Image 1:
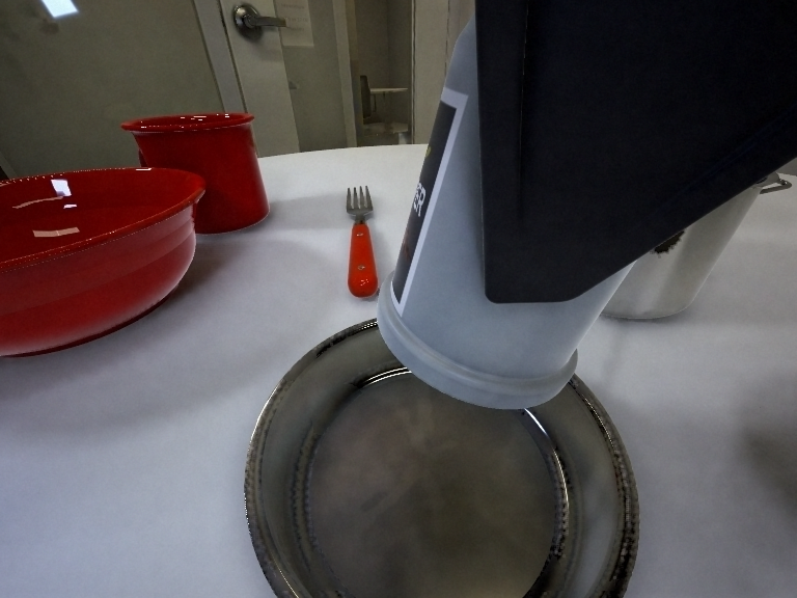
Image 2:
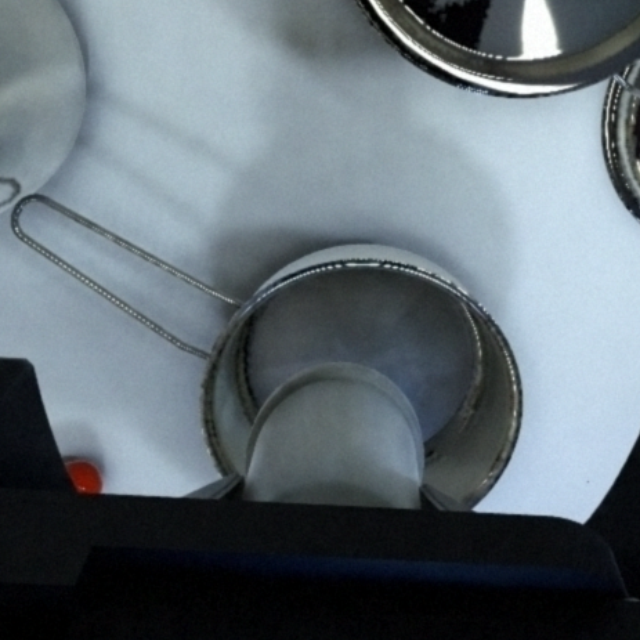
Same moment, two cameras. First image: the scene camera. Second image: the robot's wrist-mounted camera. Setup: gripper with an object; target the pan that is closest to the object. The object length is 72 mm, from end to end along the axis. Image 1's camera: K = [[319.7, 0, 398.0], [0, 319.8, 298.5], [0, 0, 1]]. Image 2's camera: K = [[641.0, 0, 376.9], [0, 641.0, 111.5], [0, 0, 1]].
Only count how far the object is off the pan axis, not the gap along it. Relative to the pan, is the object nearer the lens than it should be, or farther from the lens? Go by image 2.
Nearer
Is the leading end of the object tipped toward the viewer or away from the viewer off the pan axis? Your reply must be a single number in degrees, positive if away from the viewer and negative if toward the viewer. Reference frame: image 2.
13
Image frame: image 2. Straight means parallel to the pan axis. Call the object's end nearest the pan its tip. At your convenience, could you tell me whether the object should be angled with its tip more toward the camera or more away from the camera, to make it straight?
Toward
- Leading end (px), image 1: [469, 328]
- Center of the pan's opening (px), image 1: [431, 417]
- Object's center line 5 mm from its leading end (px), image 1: [476, 313]
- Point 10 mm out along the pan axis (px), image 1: [433, 394]
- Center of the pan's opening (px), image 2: [361, 411]
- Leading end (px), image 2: [335, 451]
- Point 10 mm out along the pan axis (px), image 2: [361, 433]
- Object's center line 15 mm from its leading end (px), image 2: [334, 482]
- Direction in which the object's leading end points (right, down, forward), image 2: [-0.04, 0.04, 1.00]
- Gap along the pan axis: 27.3 mm
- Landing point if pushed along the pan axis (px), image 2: [339, 387]
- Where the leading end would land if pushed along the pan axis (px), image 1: [459, 400]
